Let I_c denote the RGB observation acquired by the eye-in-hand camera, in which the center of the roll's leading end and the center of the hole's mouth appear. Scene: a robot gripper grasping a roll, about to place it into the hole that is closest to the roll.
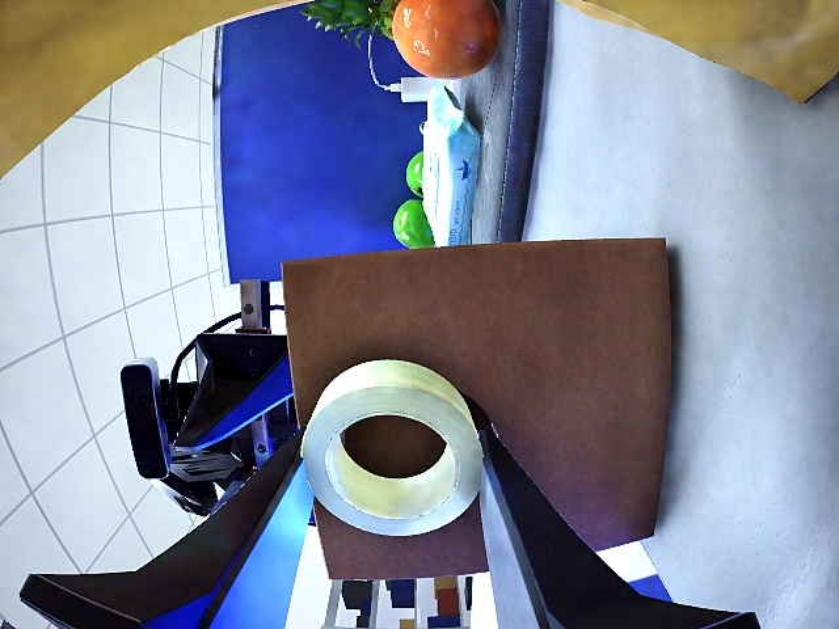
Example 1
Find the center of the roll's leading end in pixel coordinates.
(393, 434)

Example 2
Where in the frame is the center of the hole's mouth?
(419, 459)

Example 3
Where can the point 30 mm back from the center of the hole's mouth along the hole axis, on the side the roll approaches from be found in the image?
(420, 510)

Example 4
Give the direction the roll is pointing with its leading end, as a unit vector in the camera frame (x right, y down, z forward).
[-0.02, -0.23, 0.97]

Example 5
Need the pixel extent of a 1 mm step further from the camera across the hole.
3.0

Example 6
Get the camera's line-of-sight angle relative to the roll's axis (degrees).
30.3

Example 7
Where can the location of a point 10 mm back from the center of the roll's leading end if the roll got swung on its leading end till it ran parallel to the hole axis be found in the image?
(391, 447)

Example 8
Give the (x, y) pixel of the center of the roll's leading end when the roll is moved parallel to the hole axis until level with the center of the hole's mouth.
(394, 429)

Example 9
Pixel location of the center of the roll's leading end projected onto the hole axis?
(420, 465)

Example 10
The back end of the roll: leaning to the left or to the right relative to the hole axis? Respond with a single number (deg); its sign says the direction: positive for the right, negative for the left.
1.3

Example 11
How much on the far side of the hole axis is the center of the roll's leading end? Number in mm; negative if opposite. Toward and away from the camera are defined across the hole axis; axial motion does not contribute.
-9.1

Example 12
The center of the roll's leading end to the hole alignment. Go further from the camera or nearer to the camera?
Further

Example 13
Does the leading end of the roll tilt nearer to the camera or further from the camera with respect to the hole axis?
Nearer

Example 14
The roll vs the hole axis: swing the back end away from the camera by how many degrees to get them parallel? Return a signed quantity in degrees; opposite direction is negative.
-10.1

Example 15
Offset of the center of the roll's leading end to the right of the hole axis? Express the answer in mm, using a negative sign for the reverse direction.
-8.1
